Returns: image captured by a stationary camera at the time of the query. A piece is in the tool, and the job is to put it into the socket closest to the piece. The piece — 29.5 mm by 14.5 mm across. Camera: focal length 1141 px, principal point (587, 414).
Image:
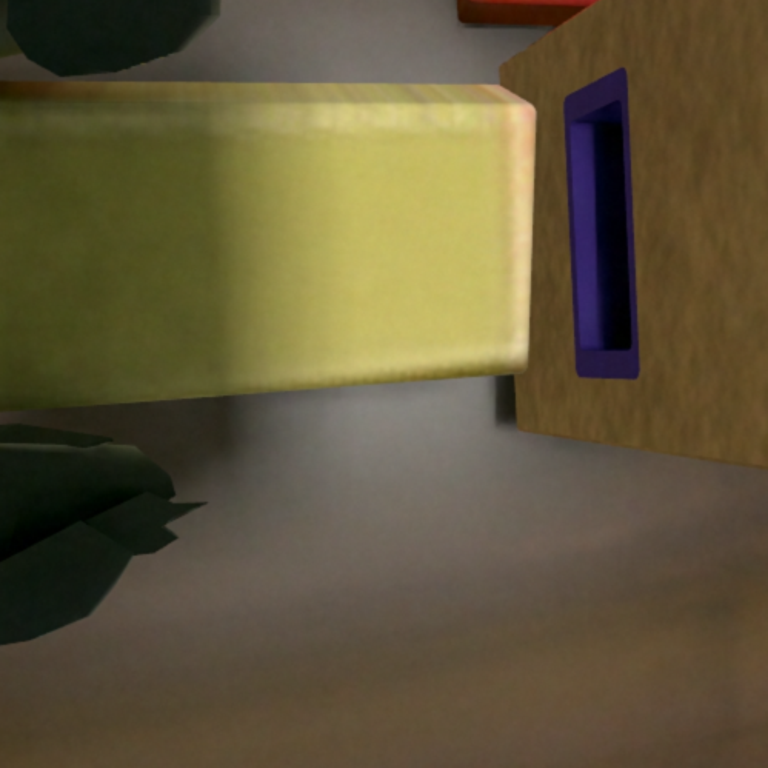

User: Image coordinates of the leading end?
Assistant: (516, 229)
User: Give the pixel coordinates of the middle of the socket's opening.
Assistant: (599, 231)
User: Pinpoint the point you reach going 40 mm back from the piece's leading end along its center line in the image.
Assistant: (132, 242)
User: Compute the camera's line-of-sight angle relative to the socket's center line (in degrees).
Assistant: 64°
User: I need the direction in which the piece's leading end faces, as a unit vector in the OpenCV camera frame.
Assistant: [0.95, -0.08, 0.31]
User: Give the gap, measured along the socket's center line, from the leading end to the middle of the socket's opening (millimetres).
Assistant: 16 mm
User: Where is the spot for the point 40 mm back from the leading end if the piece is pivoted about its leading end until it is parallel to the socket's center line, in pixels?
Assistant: (131, 230)
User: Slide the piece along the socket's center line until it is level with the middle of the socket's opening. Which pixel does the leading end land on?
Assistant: (645, 228)
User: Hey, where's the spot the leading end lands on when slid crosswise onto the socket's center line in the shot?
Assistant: (479, 232)
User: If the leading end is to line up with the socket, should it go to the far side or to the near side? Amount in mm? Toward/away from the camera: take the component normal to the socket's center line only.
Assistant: Far side, 12 mm
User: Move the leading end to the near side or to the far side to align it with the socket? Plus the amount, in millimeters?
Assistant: Far side, 12 mm
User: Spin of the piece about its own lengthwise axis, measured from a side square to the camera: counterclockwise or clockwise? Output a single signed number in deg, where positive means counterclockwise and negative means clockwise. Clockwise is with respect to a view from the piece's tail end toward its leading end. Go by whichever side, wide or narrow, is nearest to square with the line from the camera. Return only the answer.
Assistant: -15
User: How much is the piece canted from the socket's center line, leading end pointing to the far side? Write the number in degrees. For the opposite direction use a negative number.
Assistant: -6
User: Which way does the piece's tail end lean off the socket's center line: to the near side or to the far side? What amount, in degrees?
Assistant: Far side, 6°
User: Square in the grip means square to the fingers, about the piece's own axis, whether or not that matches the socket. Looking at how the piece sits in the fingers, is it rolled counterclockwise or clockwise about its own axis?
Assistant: Clockwise
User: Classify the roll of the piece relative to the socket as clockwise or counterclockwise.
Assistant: Clockwise
